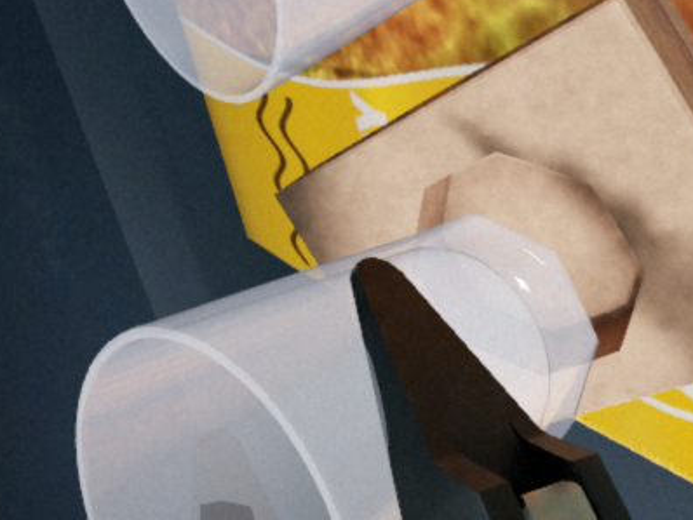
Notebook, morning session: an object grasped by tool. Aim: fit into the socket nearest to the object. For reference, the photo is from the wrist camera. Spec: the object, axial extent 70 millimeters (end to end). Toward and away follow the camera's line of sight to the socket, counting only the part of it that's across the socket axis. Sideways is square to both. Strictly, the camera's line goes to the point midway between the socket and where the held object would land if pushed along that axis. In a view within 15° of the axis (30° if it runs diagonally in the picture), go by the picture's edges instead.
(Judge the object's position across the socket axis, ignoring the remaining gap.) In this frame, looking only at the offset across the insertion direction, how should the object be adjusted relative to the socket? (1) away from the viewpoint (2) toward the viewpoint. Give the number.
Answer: 2
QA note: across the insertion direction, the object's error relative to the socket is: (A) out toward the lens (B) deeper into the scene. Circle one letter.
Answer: B
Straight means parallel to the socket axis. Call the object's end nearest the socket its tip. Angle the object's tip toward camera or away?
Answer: toward
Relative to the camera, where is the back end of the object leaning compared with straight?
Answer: Toward the camera
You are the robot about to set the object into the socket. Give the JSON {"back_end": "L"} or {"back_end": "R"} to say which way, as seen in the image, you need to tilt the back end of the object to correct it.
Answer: {"back_end": "R"}
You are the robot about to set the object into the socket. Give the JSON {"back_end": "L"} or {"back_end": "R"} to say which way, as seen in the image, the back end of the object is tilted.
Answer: {"back_end": "L"}
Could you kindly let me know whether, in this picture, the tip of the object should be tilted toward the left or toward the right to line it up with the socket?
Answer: The tip should be tilted toward the left.
